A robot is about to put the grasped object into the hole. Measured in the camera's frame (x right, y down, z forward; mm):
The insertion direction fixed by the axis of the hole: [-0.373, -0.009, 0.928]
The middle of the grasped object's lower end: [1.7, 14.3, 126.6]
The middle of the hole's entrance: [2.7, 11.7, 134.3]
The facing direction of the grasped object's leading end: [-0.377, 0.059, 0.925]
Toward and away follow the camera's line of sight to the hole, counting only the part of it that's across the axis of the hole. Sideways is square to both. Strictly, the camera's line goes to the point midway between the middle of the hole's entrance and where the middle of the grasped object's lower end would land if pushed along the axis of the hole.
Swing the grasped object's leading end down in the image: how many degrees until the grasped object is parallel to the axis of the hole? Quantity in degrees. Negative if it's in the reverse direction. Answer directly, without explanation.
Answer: -4

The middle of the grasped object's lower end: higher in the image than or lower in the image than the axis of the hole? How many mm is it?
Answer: Lower, 3 mm

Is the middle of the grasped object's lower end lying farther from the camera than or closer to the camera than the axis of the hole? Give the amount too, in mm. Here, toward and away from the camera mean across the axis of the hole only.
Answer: Closer, 3 mm
